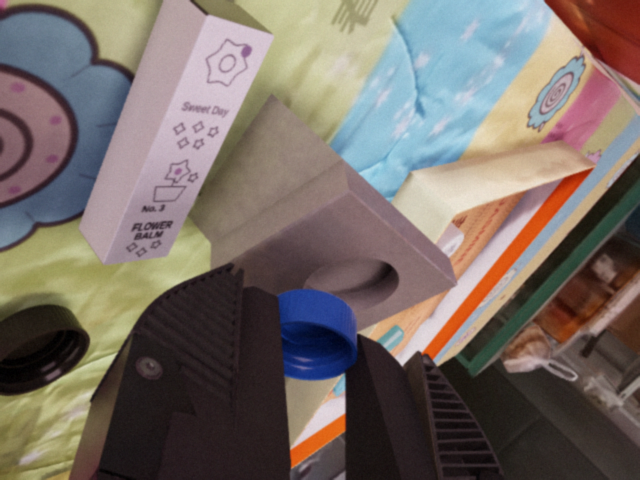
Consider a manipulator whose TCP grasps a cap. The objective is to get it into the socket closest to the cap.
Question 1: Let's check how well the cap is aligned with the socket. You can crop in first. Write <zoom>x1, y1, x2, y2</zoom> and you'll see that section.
<zoom>160, 150, 490, 480</zoom>
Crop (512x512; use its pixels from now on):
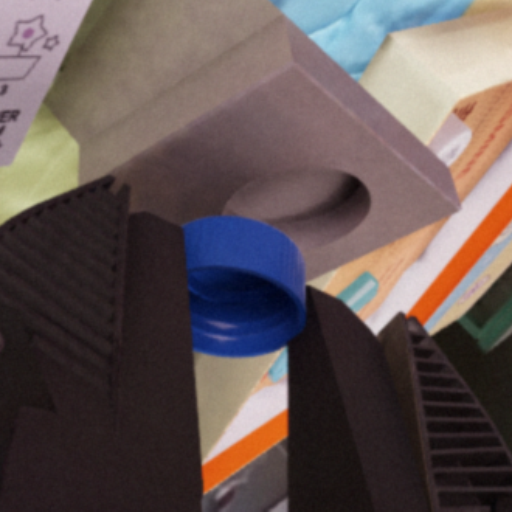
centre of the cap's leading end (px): (232,259)
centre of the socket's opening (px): (296,212)
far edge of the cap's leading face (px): (239,302)
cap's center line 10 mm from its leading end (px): (228,298)
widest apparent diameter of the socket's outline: 150 px
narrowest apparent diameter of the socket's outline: 83 px
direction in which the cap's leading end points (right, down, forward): [0.08, -0.69, 0.72]
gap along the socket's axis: 12 mm
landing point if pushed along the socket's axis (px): (227,213)
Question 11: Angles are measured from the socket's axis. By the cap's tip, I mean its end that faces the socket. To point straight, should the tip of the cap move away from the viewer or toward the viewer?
toward
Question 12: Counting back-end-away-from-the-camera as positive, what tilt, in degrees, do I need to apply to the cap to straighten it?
7.9 degrees
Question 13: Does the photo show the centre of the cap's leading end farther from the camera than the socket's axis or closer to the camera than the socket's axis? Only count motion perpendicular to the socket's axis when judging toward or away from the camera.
closer
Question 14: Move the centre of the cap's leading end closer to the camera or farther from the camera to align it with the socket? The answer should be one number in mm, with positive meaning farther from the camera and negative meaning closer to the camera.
3
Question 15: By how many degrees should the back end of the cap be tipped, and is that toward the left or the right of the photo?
9.8°, toward the right.
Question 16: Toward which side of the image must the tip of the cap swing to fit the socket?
Left
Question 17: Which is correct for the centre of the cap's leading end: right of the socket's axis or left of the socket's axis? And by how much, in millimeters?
15 mm left
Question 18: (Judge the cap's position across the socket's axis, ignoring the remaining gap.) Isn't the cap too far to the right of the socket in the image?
No
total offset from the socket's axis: 16 mm
